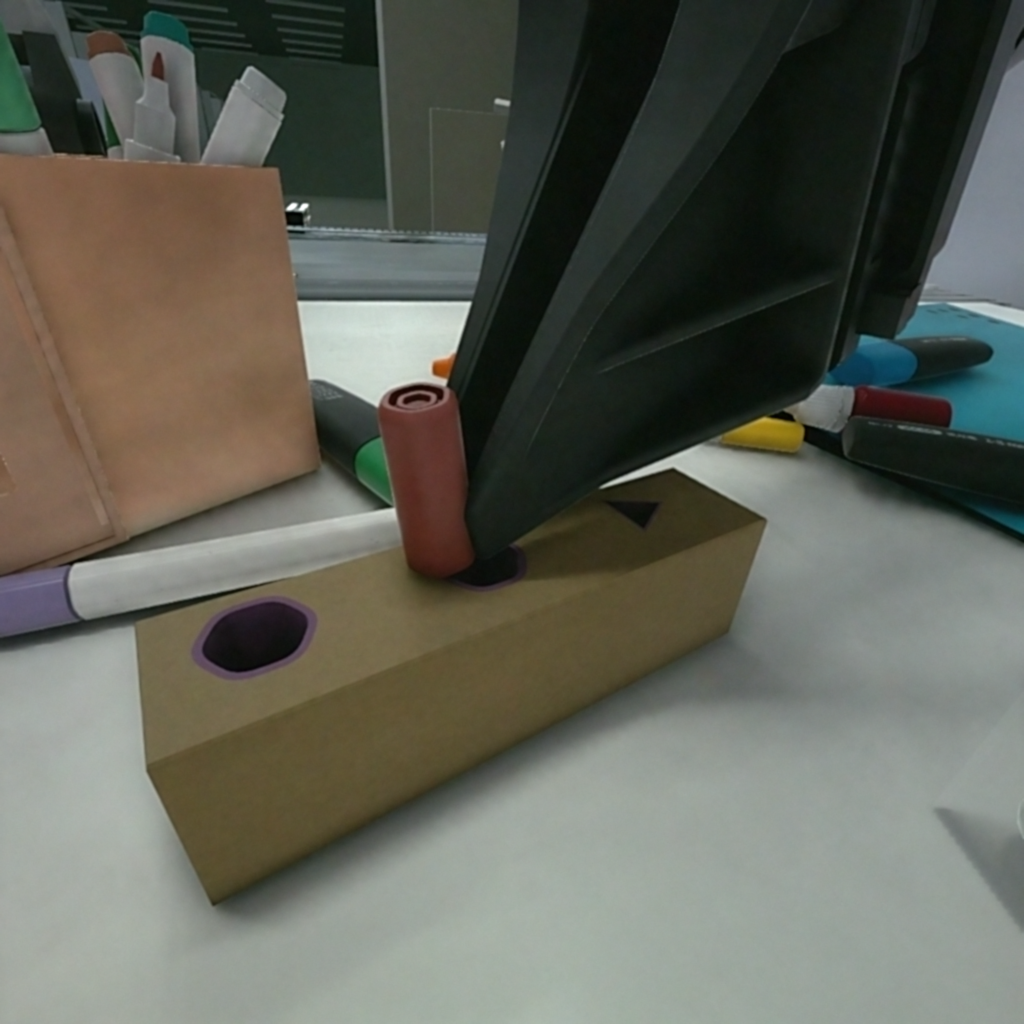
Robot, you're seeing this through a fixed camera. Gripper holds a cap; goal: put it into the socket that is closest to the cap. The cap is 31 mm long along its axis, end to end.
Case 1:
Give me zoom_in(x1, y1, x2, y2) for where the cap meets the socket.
zoom_in(290, 320, 570, 600)
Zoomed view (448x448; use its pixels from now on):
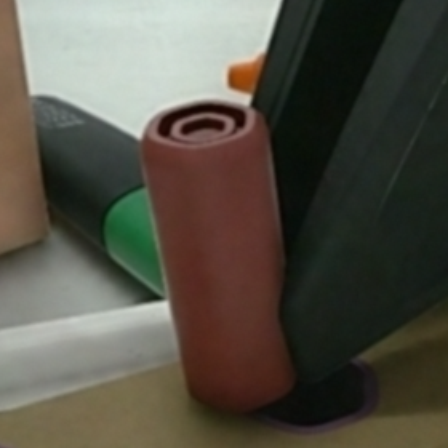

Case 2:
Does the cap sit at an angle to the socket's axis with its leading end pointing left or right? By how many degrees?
right, 6°

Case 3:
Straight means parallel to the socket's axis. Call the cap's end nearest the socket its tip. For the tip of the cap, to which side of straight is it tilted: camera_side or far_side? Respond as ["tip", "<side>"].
["tip", "far_side"]

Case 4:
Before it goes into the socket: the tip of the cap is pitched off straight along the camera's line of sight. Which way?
Away from the lens

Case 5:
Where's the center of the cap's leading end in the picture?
[242, 375]

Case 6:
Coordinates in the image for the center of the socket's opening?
[306, 385]

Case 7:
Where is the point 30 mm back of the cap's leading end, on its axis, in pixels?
[203, 128]

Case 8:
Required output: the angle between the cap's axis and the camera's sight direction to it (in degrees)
49°

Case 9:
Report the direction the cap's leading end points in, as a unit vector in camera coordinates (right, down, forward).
[0.04, 0.80, 0.61]

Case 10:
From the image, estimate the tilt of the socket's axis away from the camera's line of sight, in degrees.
53°

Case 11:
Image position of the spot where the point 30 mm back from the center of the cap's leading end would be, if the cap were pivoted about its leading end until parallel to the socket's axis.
[237, 115]

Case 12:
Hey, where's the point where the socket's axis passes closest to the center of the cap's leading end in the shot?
[306, 377]

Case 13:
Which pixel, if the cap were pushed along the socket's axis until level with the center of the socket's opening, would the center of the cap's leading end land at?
[242, 383]
